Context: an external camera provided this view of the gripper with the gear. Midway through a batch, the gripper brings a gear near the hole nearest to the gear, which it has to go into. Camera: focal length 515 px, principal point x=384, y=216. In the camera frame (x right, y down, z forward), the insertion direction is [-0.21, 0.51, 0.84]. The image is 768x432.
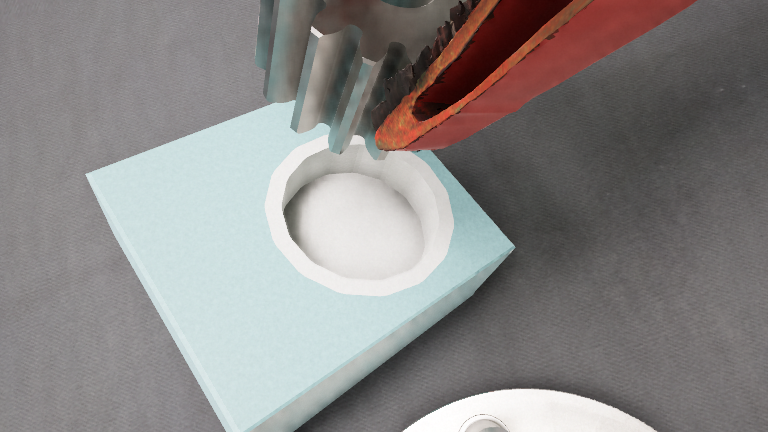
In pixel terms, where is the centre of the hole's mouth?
x=362, y=207
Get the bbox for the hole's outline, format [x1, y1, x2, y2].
[282, 144, 439, 280]
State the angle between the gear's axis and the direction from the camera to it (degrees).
44
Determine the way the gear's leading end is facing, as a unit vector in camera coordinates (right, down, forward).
[-0.28, 0.43, 0.86]
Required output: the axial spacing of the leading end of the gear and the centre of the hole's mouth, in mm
47.0
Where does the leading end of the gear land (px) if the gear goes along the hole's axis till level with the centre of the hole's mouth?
x=331, y=195
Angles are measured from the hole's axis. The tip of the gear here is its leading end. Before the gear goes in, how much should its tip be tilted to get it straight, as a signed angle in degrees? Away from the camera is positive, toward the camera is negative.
-4°
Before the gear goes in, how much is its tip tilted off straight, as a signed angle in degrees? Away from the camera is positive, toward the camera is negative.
+4°
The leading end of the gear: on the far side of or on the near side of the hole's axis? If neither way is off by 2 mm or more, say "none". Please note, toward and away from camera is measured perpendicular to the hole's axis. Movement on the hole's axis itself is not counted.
none
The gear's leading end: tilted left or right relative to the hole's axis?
Left
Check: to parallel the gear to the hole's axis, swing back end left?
Yes
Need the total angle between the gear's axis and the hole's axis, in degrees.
6
